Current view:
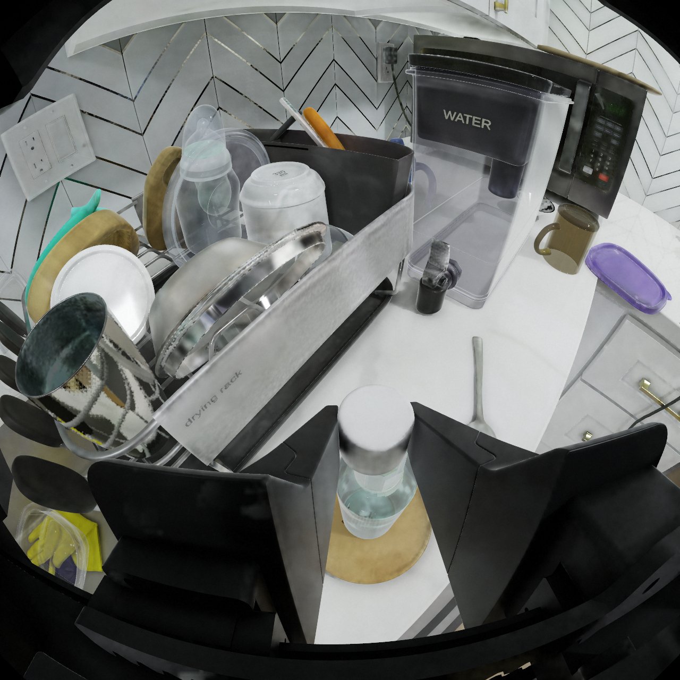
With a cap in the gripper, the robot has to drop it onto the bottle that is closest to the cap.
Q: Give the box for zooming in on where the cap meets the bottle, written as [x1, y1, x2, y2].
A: [310, 390, 440, 520]
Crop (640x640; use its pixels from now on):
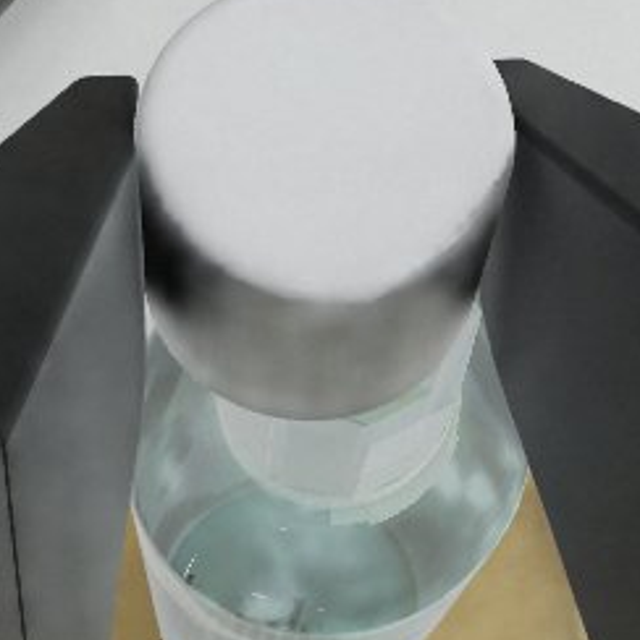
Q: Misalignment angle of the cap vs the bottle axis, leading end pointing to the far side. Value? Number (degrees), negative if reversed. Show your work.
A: Leading end at x=309, y=269
20 mm back along its center line: x=325, y=128
If it were straight, that would be at x=325, y=146
The difference has a component of 17.8 px to the far side
At about 15.21 px/mm, that's 17.8 / 15.21 = 1.2 mm
Its back end leans asin(1.2 / 20) = 3° that way, so its leading end points to the near side
Answer: -3
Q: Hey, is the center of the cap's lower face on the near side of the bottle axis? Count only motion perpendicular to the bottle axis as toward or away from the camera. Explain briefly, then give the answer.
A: Leading end at x=309, y=269, bottle at x=356, y=325
Gap along the axis ≈ 3.5 mm
Pushed straight on, it lands at x=307, y=286
Its miss has a component of 30.5 px to the far side
Scale that way ≈ 13.01 px/mm
Offset = 30.5 / 13.01 = 2.3 mm
Answer: No
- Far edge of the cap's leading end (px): x=335, y=129
